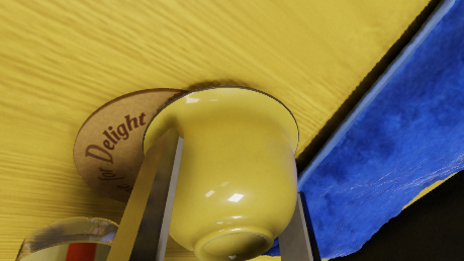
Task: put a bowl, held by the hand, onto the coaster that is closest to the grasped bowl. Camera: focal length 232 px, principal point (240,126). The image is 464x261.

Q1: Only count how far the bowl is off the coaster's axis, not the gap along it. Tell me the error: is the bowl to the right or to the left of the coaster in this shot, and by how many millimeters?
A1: To the right, 34.4 millimeters
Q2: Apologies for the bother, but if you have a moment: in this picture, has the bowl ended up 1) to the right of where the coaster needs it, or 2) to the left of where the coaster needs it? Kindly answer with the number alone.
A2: 1
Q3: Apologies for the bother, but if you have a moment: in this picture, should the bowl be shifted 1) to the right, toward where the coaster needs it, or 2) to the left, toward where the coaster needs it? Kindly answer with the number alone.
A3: 2
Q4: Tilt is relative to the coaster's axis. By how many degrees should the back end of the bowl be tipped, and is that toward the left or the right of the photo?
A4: 9°, toward the right.
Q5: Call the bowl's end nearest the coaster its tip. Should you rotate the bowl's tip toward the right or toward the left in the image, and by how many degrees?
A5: Toward the left, 9°
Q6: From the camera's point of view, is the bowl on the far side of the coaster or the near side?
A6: The near side
